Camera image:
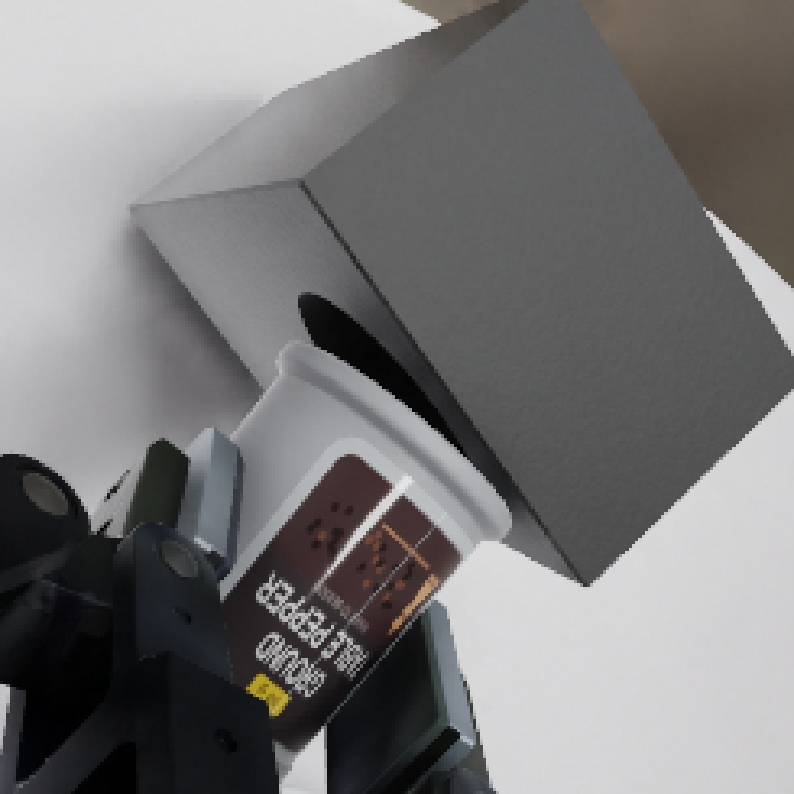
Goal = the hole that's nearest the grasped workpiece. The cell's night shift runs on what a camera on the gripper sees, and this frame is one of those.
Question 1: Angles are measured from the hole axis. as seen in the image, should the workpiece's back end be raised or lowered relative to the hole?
it should be raised.
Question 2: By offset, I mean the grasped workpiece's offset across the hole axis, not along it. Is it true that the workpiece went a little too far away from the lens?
No
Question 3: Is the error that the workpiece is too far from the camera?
No
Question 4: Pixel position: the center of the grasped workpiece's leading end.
(400, 431)
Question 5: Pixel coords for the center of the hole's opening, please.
(385, 397)
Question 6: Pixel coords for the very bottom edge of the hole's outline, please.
(473, 500)
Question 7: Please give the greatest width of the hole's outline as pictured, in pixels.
269 px
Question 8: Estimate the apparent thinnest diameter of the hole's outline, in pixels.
59 px
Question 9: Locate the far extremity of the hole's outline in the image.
(366, 416)
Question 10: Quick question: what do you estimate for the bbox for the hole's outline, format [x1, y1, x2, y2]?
[298, 292, 478, 500]
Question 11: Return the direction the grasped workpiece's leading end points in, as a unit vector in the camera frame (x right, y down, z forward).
[0.64, -0.74, 0.21]
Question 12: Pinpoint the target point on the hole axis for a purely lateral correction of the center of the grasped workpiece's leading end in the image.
(364, 415)
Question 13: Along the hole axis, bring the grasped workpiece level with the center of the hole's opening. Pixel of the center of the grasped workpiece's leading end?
(422, 411)
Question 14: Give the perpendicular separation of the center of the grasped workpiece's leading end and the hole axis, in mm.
15 mm
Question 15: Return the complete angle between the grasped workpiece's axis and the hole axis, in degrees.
10 degrees
